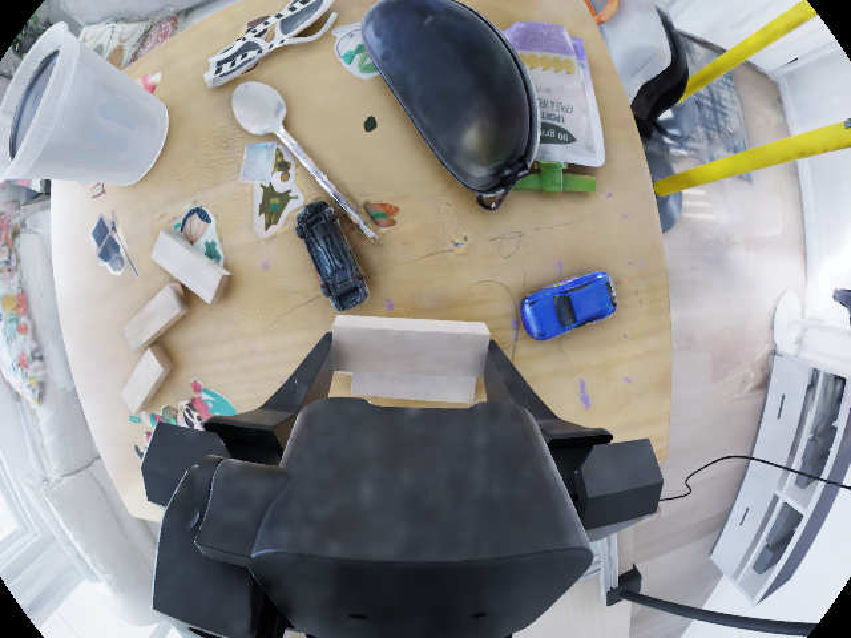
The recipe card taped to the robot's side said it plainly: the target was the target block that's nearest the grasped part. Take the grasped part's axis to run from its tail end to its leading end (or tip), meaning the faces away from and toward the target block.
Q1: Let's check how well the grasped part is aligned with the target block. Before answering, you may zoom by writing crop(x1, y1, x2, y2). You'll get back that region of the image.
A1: crop(260, 190, 540, 470)
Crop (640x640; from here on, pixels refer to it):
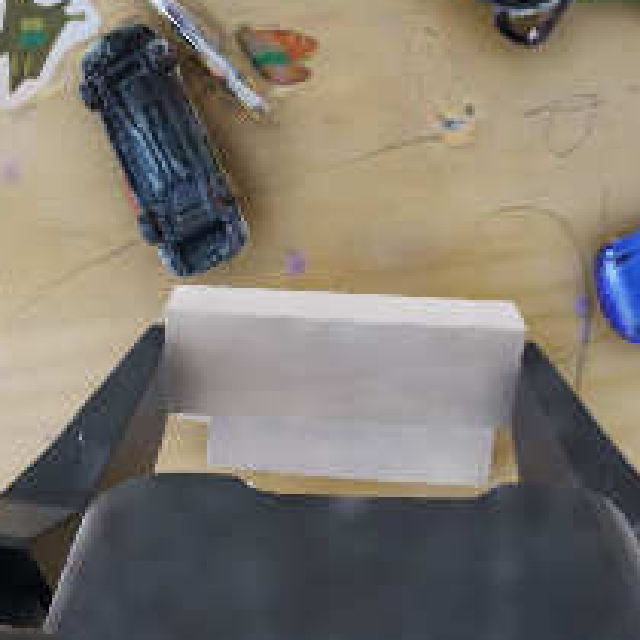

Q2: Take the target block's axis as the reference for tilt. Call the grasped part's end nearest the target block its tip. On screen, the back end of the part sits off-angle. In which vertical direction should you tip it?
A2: Up

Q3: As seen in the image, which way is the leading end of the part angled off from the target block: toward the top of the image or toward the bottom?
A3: top

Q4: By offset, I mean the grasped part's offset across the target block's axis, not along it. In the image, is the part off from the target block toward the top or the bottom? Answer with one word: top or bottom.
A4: top

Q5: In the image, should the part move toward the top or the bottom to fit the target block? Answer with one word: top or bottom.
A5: bottom

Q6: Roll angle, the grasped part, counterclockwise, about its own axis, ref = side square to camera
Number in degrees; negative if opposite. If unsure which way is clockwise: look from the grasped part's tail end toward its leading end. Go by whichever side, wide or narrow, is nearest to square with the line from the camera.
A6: -4.8

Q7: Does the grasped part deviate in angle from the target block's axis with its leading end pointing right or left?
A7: left

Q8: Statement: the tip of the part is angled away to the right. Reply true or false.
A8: false
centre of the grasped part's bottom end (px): (342, 343)
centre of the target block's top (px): (350, 436)
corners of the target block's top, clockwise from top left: (209, 378), (499, 400), (488, 490), (207, 467)
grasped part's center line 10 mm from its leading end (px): (343, 364)
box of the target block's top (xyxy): [207, 378, 499, 490]
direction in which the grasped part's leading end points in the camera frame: [-0.05, -0.39, 0.92]

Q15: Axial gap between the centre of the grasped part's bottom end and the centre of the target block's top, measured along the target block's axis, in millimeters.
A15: Hard to tell from this far: roughly 8 to 30 mm. A closer look would settle it.
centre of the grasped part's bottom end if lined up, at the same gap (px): (345, 466)
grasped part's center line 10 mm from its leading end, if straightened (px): (340, 352)
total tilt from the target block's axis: 15.5 degrees
